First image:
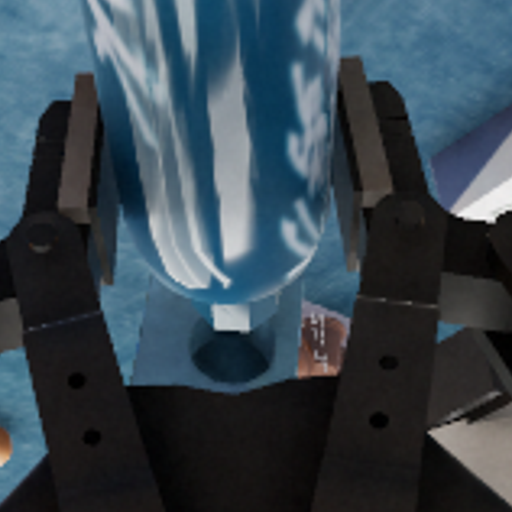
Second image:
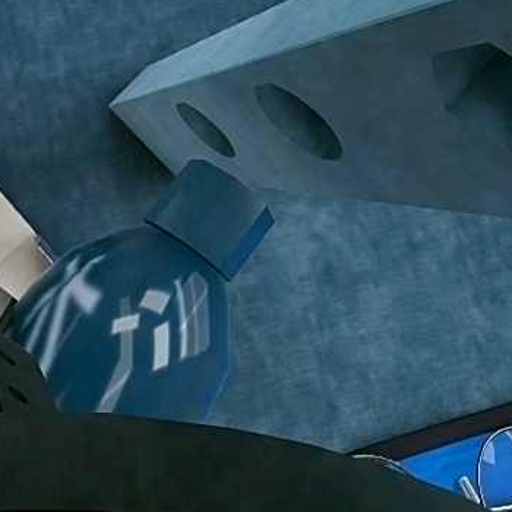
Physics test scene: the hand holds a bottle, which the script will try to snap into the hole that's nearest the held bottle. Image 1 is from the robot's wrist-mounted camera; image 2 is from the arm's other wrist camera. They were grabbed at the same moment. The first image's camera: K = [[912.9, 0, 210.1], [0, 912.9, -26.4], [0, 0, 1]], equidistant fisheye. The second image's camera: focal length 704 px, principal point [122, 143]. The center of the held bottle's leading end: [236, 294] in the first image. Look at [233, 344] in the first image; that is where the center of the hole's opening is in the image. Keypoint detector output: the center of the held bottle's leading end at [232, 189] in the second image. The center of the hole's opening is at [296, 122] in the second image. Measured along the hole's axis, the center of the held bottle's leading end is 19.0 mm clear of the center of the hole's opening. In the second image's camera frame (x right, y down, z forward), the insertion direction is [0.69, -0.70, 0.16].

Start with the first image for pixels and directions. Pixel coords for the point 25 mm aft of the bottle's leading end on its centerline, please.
[232, 236]
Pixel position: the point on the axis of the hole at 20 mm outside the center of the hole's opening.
[238, 304]
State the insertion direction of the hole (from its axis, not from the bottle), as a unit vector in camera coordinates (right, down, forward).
[-0.05, 0.78, 0.62]
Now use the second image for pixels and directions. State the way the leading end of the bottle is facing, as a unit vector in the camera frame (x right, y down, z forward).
[0.61, -0.77, 0.17]
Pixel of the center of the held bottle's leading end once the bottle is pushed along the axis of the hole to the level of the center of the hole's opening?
[292, 125]
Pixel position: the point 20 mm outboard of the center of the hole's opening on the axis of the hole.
[232, 191]
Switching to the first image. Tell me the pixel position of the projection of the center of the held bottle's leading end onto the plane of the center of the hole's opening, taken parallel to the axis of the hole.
[231, 332]
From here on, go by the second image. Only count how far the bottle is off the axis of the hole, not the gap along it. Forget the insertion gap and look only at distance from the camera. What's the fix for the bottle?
Move it toward the camera.
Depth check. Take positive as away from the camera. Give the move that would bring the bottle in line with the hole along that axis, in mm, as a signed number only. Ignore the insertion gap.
-3.4
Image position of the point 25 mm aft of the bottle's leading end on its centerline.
[159, 287]
